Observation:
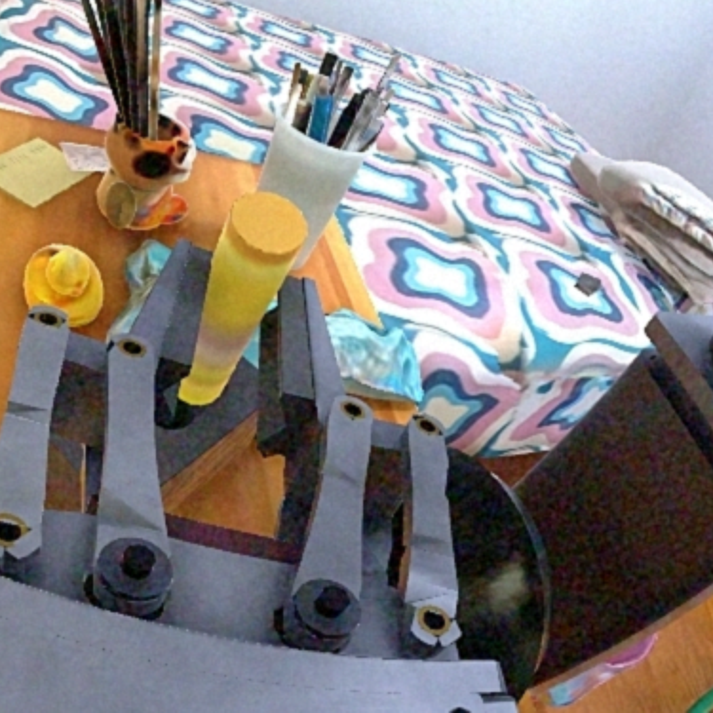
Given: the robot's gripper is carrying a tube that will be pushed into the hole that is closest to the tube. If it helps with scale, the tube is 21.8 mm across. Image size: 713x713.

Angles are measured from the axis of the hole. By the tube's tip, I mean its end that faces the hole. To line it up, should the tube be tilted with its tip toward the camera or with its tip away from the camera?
Tilt it 15° with its tip toward the camera.
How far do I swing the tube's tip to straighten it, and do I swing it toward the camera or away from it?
15°, toward the camera
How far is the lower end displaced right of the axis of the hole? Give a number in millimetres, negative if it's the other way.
+6.1
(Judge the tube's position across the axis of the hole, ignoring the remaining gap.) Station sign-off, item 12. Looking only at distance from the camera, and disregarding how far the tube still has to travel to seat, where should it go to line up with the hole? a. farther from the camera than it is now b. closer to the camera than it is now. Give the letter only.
b
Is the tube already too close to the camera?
No
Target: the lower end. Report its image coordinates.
(196, 380)
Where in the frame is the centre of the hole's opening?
(168, 407)
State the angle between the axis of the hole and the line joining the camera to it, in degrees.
39 degrees
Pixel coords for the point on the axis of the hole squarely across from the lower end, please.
(178, 382)
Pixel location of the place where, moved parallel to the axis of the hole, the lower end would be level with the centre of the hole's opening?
(185, 406)
